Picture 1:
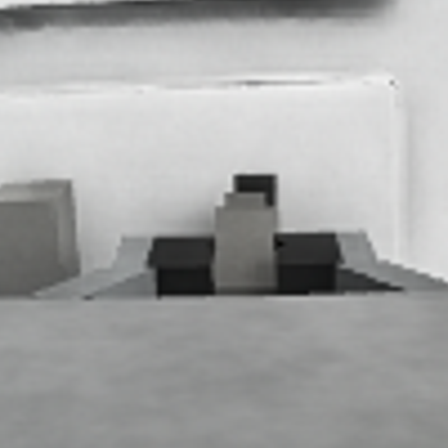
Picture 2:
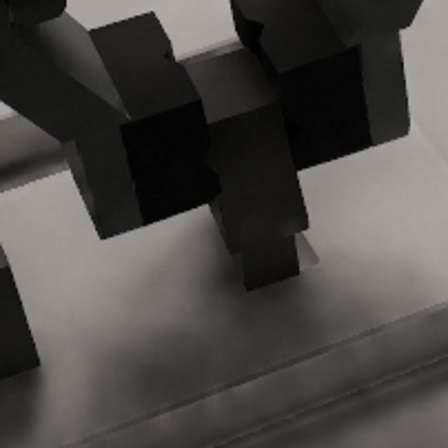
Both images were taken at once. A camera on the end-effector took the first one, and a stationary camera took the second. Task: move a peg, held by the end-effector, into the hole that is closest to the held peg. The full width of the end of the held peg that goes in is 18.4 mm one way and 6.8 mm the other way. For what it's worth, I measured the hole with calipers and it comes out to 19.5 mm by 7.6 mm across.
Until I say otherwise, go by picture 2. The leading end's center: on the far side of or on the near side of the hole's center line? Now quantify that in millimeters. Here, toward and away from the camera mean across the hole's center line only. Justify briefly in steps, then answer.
Picture 2: leading end at [249, 229], hole at [263, 226]
Picture 1: leading end at [244, 241], hole at [257, 228]
Let g be the gap along the axis, d the offset away from picture 2's camera, and s the offset to the right in picture 2
s ≈ -1.8 mm
In picture 2 it looks 0.1 mm out along the axis: 0.77 g + 0.64 d = 0.1
In picture 1 it looks 2.0 mm out along the axis: 0.25 g - 0.93 d + 0.26 s = 2.0
Solving: g = 1.9 mm, d = -2.1 mm
Final answer: near side, 2.1 mm

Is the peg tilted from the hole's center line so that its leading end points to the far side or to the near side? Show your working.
If it were straight, the peg would be seen about 50° from end-on
It's seen about 40° from end-on
Its rear end leans 50 - 40 = 10° to the near side, so its leading end points to the far side
Final answer: far side

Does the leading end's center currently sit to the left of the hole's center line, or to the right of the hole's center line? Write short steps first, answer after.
Leading end at [249, 229], hole at [263, 226]
Gap along the axis ≈ 1.9 mm
Pushed straight in, it lands at [251, 240]
Its miss has a component of 14.5 px left
Scale that way ≈ 8.08 px/mm
Offset = 14.5 / 8.08 = 1.8 mm
Final answer: left

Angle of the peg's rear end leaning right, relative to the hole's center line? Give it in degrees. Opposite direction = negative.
2
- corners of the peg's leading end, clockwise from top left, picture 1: [225, 192], [265, 192], [263, 288], [225, 288]
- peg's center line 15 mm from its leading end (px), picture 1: [245, 282]
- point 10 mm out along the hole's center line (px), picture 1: [258, 243]
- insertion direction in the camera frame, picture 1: [-0.02, -0.18, 0.98]
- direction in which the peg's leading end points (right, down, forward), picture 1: [-0.01, -0.35, 0.94]
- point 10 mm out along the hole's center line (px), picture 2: [251, 164]
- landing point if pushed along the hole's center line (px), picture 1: [244, 238]

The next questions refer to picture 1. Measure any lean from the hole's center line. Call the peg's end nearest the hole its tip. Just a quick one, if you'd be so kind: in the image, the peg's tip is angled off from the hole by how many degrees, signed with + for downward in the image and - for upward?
-10°

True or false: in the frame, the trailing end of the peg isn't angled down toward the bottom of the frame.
False

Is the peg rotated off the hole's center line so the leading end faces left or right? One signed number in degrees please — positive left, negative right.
0
